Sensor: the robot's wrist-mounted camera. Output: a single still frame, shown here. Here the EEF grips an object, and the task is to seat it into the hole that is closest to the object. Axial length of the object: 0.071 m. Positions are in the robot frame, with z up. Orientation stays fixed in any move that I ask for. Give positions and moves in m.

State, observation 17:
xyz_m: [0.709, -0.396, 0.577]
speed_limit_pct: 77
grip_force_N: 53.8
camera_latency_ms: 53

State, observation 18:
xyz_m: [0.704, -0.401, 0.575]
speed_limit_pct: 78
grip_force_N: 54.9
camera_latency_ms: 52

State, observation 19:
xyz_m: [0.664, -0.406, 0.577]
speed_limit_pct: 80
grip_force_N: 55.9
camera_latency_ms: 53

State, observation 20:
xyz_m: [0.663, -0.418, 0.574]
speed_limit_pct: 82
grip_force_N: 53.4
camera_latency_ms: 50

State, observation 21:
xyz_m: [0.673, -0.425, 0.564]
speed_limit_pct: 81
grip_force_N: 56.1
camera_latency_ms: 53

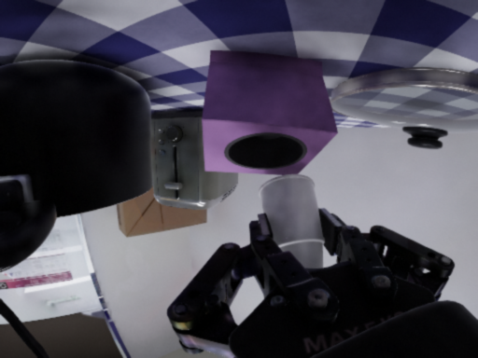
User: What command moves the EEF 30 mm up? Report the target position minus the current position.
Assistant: [0.000, 0.000, 0.030]

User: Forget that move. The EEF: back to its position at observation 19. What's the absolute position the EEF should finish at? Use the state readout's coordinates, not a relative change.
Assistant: [0.664, -0.406, 0.577]
